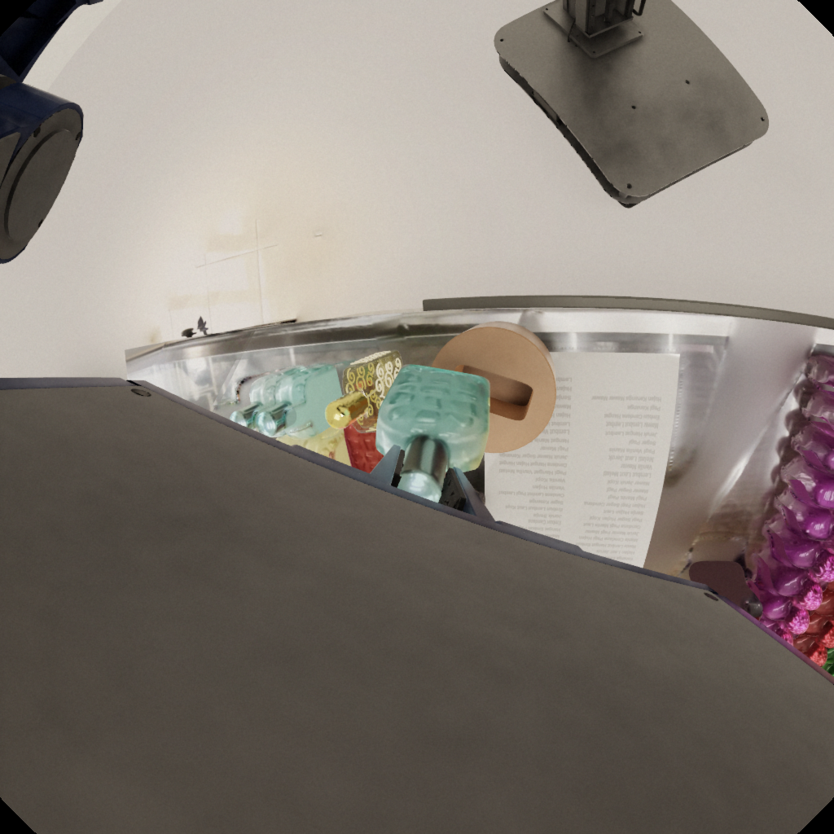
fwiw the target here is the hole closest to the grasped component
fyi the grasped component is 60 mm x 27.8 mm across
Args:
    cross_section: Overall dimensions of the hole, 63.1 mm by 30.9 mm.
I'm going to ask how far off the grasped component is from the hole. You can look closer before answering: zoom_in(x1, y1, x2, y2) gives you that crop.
zoom_in(310, 270, 580, 540)
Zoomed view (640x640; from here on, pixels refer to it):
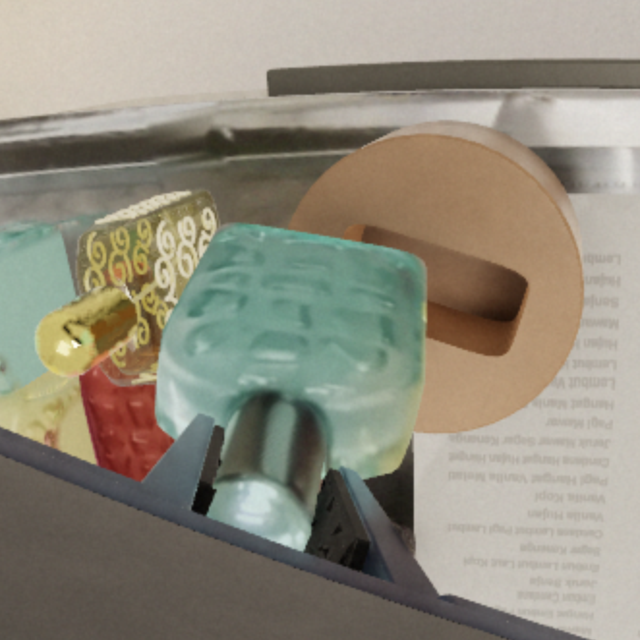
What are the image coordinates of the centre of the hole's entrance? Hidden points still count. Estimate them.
(427, 290)
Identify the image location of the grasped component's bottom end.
(316, 278)
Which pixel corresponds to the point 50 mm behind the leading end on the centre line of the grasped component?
(292, 368)
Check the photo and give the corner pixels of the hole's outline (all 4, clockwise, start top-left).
(347, 217), (534, 276), (505, 363), (325, 304)
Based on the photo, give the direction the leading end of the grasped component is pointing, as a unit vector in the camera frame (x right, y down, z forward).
[0.17, -0.49, 0.86]
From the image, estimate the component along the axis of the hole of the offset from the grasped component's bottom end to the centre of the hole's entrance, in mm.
43.9 mm
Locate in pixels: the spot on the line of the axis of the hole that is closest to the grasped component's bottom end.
(403, 331)
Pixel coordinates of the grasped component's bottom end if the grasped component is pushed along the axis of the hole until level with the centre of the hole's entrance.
(352, 244)
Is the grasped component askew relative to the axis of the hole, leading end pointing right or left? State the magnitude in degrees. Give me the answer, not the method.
Left, 9°
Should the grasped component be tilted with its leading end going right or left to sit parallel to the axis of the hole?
Right
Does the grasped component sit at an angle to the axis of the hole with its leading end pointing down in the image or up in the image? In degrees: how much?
Up, 10°
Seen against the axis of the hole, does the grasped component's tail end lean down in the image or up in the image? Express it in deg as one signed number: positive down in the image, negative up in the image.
10
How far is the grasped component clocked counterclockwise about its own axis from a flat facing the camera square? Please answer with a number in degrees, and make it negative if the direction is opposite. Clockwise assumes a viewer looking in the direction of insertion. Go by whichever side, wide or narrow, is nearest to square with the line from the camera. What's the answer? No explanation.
5
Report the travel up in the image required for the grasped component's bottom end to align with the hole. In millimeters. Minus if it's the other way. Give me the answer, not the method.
-12.9
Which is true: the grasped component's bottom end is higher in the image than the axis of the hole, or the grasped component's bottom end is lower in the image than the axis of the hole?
Higher
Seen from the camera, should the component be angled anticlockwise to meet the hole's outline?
No
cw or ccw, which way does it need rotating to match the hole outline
cw
